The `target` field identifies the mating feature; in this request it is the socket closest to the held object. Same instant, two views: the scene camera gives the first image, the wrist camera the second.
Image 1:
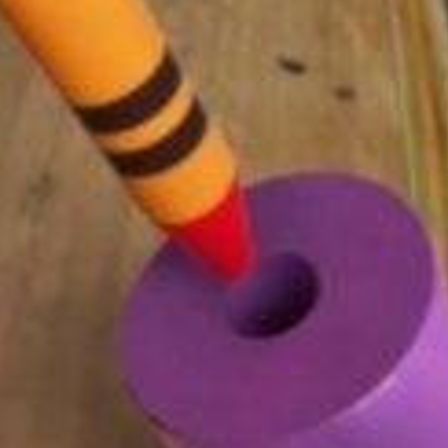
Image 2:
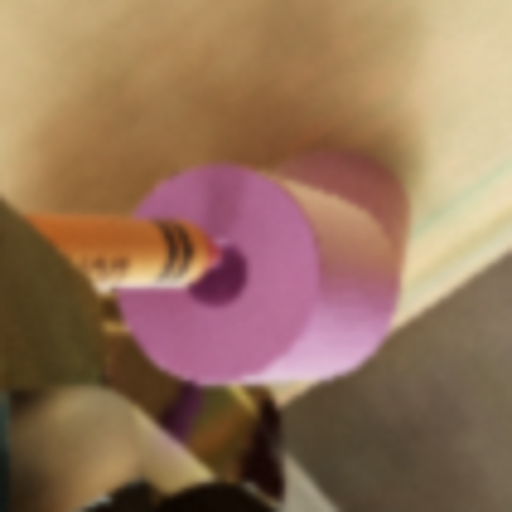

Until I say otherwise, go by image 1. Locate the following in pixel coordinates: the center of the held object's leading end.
(237, 268)
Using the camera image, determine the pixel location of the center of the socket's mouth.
(270, 295)
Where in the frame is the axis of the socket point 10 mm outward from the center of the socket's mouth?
(226, 214)
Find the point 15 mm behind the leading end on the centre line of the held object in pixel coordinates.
(165, 148)
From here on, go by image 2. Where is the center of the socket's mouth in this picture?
(215, 273)
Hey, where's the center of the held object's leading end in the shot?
(209, 252)
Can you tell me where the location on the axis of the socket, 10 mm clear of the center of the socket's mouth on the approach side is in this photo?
(190, 270)
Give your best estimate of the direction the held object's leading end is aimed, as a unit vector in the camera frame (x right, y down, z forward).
[0.54, 0.01, 0.84]
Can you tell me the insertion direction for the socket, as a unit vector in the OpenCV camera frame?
[0.50, 0.07, 0.86]
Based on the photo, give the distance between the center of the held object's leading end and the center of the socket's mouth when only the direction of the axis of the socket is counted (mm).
2
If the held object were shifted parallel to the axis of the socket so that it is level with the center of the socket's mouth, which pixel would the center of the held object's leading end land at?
(215, 253)
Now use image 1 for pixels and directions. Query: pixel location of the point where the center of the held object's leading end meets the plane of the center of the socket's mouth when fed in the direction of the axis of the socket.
(247, 286)
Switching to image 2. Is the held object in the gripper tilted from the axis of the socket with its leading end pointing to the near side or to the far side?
near side
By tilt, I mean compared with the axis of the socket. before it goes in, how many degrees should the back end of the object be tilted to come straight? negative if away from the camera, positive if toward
+2°
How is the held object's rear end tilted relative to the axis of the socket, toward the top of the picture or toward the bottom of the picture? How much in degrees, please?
3° down
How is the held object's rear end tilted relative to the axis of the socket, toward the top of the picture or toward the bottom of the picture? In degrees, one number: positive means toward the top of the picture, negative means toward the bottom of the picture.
-3
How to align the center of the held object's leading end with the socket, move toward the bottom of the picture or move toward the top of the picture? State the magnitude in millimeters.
3 mm down
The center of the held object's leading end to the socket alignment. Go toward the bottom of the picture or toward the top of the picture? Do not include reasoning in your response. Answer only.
down
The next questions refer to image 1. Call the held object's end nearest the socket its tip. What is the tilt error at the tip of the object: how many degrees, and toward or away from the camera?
4° away from the camera
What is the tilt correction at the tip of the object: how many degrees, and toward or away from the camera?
4° toward the camera
